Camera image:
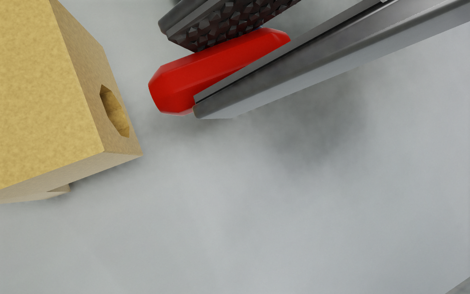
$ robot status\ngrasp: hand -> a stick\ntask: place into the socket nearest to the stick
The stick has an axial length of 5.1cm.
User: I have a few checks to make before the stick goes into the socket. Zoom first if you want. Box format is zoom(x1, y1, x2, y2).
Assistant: zoom(30, 20, 260, 250)
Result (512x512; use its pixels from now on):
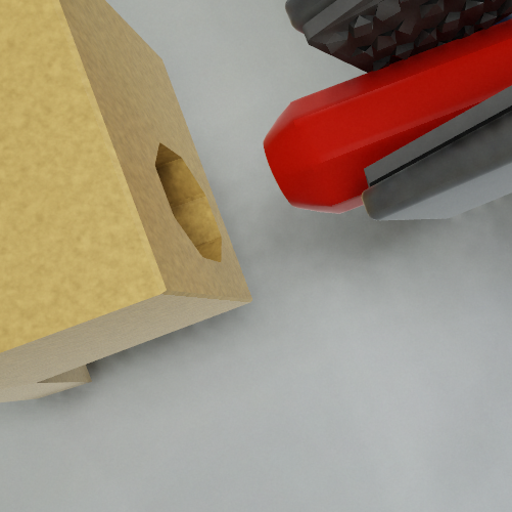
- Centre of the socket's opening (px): (191, 205)
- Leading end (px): (278, 174)
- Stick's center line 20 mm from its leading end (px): (397, 129)
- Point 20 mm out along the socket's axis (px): (315, 161)
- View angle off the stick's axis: 80°
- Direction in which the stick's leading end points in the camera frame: [-0.93, 0.37, -0.05]
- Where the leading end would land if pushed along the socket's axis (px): (191, 205)
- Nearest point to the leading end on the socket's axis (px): (279, 174)
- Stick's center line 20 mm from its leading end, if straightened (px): (398, 132)
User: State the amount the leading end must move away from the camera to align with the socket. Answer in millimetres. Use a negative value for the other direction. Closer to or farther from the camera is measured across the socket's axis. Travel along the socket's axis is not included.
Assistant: 0.1
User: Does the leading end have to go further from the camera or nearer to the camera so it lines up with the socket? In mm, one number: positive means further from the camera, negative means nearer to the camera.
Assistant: 0.1
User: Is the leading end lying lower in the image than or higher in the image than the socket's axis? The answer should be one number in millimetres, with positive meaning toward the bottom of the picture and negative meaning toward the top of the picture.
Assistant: 0.0
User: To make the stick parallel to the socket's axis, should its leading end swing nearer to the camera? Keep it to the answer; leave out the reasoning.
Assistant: Yes
